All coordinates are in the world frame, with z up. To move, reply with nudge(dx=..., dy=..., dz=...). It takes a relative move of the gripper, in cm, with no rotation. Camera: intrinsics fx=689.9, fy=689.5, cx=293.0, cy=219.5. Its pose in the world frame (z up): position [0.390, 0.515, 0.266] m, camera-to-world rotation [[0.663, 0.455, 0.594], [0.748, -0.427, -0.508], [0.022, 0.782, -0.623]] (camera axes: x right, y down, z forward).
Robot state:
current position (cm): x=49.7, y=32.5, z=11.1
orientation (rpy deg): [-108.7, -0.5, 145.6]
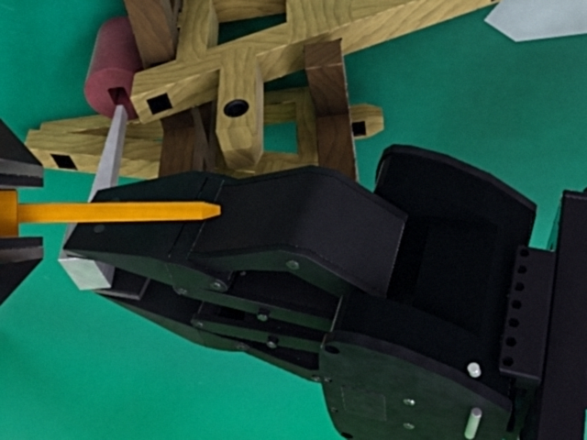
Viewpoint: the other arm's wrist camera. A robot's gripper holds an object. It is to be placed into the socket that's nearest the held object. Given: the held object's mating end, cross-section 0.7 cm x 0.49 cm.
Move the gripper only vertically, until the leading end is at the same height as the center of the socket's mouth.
nudge(dx=0.0, dy=0.0, dz=-0.2)
